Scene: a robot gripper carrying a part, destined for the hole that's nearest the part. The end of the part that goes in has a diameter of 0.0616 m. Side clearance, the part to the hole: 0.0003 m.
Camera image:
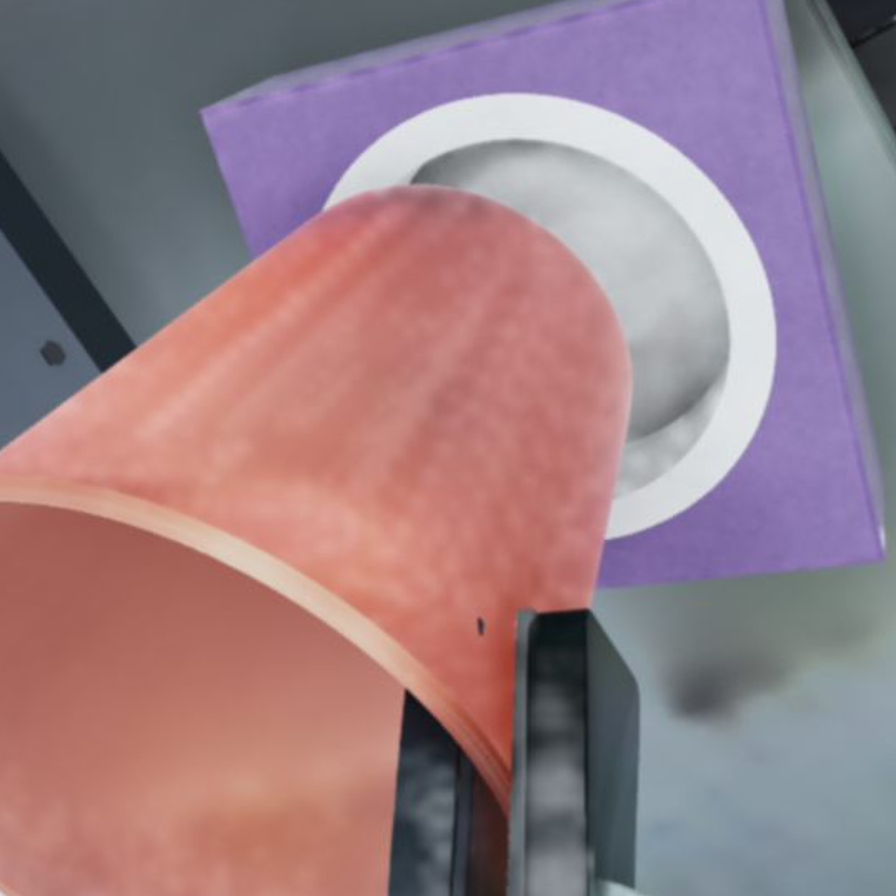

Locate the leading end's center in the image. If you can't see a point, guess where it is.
[454, 344]
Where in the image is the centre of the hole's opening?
[529, 333]
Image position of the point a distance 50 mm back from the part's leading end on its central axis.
[310, 571]
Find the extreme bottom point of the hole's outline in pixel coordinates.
[529, 506]
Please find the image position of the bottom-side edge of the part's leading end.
[469, 484]
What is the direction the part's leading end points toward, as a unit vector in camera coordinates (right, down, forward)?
[0.30, -0.51, 0.80]
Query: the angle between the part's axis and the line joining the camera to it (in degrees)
40°
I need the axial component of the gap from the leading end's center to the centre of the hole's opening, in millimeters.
6.2 mm
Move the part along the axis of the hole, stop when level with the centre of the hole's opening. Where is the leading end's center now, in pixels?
[466, 328]
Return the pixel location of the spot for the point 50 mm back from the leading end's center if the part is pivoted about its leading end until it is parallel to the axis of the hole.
[326, 513]
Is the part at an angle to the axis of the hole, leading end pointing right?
yes
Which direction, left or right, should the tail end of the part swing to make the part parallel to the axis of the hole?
right
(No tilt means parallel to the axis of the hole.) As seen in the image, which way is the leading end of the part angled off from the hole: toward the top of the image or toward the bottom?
top
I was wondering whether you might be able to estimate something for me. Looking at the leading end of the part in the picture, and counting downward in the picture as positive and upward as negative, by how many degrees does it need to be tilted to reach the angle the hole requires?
+10°
